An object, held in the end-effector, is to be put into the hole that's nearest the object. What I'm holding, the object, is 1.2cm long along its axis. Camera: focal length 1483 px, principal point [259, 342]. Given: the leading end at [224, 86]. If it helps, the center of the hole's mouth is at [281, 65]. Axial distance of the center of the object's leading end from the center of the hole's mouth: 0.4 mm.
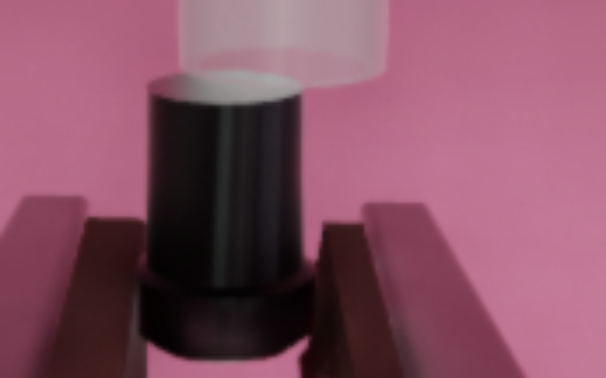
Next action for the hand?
Shift the object 2.6 mm to the right and 2.9 mm away from the viewer. Then push it straight in.
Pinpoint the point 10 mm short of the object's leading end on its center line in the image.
[224, 297]
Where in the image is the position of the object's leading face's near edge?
[223, 104]
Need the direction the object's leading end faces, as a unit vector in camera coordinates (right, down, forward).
[0.01, -0.93, -0.37]
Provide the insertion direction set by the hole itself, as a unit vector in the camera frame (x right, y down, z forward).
[0.01, -0.93, -0.38]
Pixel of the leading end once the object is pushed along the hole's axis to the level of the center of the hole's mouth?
[224, 77]
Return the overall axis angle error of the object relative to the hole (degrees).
0°
